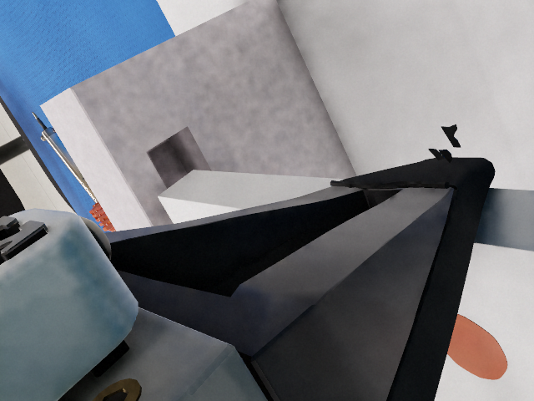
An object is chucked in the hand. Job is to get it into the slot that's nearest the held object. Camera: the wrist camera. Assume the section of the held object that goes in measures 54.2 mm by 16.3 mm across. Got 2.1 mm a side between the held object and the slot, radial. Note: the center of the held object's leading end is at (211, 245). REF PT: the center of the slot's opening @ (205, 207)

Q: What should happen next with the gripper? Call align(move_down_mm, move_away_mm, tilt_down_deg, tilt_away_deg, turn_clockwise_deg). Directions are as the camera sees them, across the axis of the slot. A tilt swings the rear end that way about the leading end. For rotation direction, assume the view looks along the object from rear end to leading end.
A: align(-14.0, 3.9, -9, 3, 4)
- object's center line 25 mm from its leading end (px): (252, 256)
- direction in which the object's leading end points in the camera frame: [-0.60, -0.07, 0.79]
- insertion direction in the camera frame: [-0.64, 0.08, 0.76]

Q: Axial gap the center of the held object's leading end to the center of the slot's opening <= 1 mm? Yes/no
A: no
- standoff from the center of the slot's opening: 8 mm
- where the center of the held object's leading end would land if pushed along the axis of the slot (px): (199, 246)
